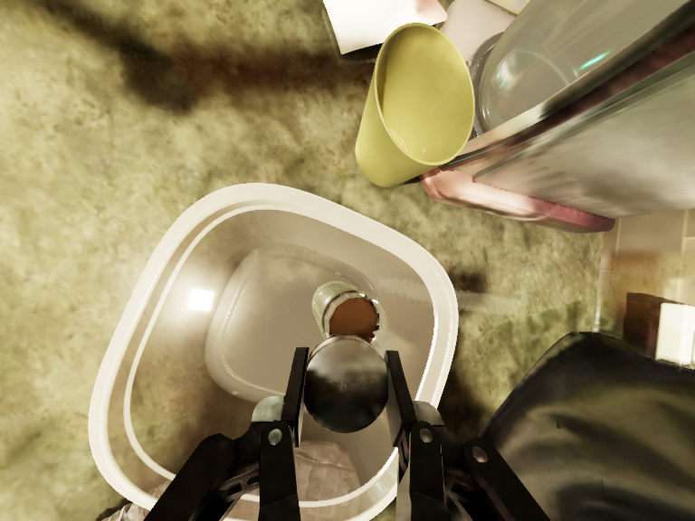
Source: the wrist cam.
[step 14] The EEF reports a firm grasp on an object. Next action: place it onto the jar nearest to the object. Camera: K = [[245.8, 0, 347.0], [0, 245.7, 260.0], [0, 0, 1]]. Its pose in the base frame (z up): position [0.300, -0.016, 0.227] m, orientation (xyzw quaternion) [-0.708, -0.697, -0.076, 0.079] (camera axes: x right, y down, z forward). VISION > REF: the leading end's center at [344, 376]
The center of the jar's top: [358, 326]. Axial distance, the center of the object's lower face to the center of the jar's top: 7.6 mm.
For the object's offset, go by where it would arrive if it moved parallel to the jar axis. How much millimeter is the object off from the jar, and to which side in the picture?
9.8 mm to the left
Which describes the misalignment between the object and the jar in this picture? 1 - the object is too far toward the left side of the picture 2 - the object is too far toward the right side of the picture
1
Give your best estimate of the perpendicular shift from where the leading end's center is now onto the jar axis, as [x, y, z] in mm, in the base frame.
[-24.4, 10.2, 0.0]
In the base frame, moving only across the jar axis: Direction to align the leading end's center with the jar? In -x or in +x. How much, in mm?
-x, 24.4 mm
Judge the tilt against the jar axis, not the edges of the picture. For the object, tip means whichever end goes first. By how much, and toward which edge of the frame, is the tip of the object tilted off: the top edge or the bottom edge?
10° toward the bottom edge
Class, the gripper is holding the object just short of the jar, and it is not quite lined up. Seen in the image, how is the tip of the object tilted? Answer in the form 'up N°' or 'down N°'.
down 10°
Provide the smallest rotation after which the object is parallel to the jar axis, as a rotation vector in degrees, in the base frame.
[-8, 10, 0]
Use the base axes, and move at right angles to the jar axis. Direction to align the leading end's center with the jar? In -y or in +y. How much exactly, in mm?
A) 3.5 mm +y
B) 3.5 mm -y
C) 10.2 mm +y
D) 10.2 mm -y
C
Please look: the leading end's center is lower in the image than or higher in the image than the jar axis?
Lower
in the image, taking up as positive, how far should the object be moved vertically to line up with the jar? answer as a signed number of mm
+24.6 mm
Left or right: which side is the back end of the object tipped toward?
Left
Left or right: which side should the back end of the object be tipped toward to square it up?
Right
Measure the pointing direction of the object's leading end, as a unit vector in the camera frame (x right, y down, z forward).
[-0.08, 0.17, 0.98]
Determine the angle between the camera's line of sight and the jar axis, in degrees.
21°
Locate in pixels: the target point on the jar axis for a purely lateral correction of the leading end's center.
[361, 329]
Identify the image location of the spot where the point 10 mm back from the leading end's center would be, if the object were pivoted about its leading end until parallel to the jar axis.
[348, 385]
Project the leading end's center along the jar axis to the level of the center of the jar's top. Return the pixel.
[341, 370]
